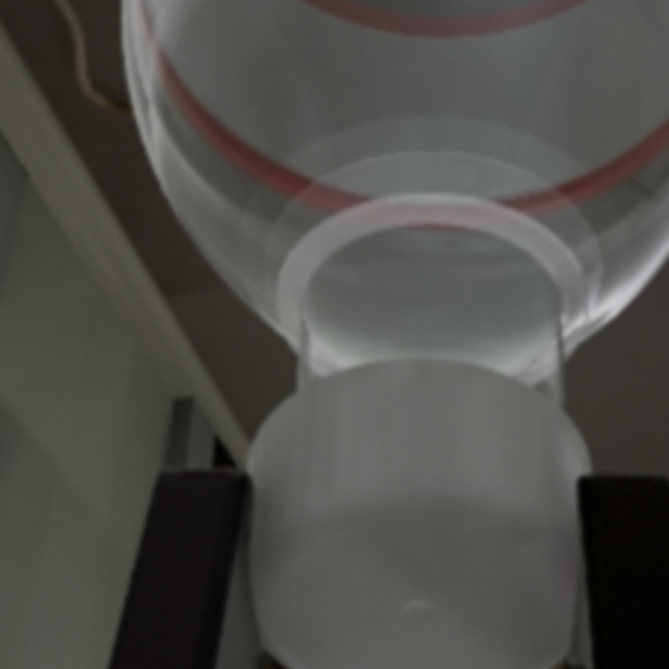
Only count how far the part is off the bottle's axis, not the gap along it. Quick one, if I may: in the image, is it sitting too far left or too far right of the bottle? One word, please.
left
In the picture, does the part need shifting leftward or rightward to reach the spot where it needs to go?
It needs shifting rightward.
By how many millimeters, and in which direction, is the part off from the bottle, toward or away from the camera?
7.1 mm toward the camera
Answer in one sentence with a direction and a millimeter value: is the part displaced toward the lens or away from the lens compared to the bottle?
It is displaced 7.1 mm toward the lens.
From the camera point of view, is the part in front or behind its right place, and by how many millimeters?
In front, 7.1 mm
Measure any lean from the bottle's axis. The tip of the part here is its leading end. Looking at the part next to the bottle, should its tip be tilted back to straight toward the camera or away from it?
Its tip should be tilted back toward the camera.
